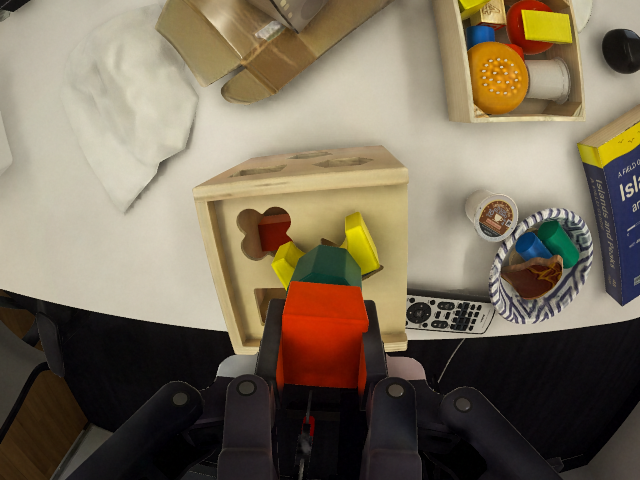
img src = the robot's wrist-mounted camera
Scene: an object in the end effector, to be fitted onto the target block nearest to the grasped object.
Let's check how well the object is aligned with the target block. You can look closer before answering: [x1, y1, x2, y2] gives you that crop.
[220, 120, 460, 360]
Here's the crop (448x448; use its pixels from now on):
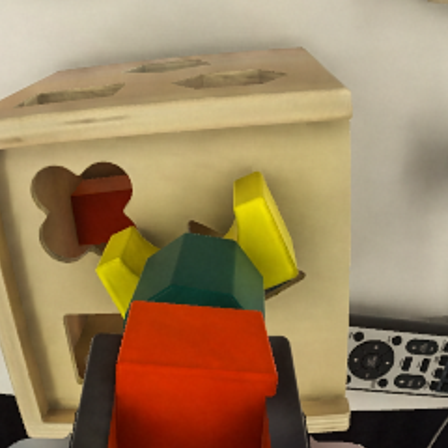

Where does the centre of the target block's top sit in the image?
(190, 353)

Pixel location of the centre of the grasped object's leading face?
(191, 364)

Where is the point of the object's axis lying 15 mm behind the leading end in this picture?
(191, 400)

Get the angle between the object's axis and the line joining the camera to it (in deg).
29.1

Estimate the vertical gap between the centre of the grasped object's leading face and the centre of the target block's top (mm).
23

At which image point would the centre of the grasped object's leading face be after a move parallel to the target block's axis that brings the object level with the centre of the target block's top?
(198, 314)

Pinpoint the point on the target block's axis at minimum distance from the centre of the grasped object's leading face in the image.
(183, 406)

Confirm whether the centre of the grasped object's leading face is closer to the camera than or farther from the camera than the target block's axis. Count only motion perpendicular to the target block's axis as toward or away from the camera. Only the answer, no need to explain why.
Closer

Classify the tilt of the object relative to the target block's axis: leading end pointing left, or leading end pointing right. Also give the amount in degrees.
3.1° left

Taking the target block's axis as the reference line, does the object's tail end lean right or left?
Right

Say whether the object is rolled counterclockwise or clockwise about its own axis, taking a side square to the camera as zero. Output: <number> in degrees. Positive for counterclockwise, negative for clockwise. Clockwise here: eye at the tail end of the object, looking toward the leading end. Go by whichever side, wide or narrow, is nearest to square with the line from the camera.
-4.3

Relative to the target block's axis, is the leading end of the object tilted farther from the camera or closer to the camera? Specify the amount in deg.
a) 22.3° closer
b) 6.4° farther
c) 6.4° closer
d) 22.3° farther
b

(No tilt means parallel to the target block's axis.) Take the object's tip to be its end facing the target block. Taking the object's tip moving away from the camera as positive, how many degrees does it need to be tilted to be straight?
-6.4°

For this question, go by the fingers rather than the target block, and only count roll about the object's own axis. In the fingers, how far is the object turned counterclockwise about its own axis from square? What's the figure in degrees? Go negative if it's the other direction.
-3.8

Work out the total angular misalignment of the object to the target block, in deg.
7.1
